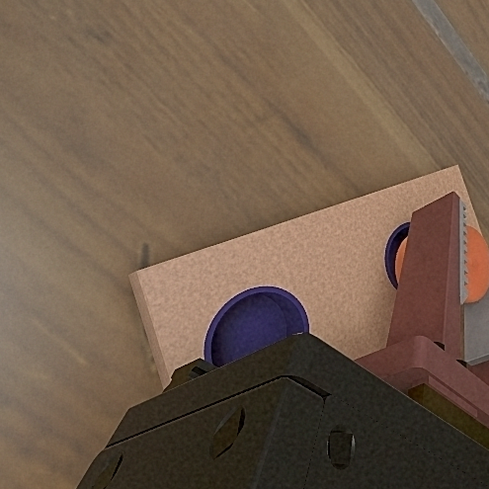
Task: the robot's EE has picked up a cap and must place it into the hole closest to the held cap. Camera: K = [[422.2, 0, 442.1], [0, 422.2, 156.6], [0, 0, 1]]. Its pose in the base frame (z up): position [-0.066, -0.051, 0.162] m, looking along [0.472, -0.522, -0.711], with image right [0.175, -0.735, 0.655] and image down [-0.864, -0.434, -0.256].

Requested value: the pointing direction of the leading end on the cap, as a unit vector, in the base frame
[-0.06, 0.14, -0.99]
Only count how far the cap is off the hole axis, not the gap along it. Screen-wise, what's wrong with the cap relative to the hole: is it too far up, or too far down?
It's too far down on the screen.
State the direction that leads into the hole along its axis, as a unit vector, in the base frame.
[0.00, 0.00, -1.00]
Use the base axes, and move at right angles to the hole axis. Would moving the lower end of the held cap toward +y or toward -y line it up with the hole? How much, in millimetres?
4.9 mm -y
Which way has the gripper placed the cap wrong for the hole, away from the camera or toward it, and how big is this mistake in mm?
Toward the camera, 6.8 mm.
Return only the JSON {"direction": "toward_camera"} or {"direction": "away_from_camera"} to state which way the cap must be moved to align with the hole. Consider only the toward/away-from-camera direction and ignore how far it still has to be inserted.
{"direction": "away_from_camera"}
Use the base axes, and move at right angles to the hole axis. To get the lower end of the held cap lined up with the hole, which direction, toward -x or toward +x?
+x
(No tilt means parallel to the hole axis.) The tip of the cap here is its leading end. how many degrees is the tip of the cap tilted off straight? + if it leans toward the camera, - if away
+9°
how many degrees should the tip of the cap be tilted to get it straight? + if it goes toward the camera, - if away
-9°
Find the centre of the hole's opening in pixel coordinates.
x=416, y=259
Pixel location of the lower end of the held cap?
x=420, y=268
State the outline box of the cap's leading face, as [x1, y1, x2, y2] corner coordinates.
[394, 233, 443, 305]
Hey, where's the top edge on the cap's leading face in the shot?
x=416, y=232
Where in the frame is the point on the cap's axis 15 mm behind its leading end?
x=450, y=264
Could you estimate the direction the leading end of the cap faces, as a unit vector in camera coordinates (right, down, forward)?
[-0.76, 0.25, 0.60]
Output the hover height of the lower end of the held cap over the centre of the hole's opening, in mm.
11.0
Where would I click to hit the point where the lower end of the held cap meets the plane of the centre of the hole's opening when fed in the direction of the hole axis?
x=403, y=270
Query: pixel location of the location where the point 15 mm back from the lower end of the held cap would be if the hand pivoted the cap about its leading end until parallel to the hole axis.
x=446, y=265
